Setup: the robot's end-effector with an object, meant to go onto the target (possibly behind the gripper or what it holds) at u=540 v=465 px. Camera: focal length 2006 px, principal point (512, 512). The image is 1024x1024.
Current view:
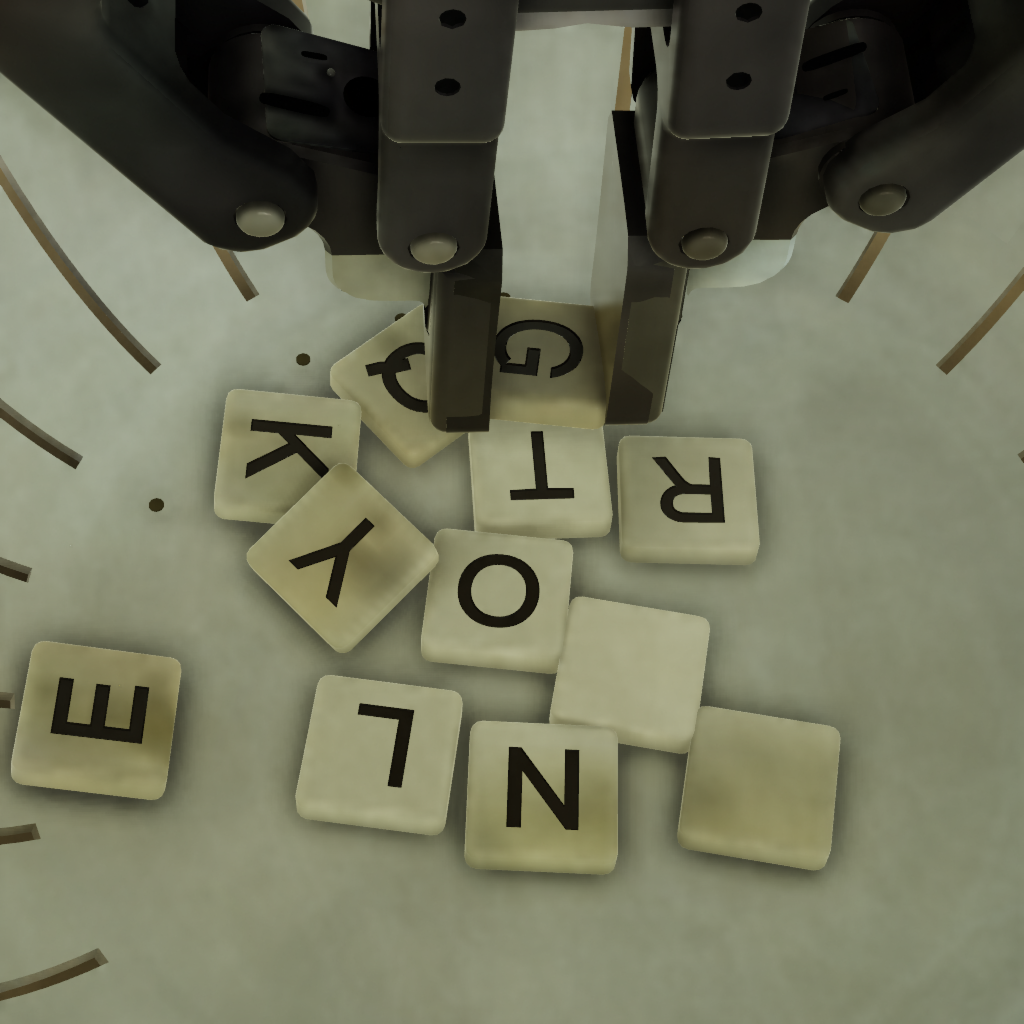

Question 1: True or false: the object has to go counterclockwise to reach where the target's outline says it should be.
True.
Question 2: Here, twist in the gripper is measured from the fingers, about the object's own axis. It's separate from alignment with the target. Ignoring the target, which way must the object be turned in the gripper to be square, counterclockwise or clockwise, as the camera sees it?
It must be turned counterclockwise in the gripper.
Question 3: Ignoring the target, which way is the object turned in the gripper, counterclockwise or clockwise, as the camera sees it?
It's turned clockwise in the gripper.
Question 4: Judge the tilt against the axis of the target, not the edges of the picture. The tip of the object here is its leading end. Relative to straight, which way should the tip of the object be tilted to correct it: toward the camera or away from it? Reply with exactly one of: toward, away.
away
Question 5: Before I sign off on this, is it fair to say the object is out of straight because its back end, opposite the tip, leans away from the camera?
Yes
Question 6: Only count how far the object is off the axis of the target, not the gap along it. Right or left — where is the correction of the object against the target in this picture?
Right
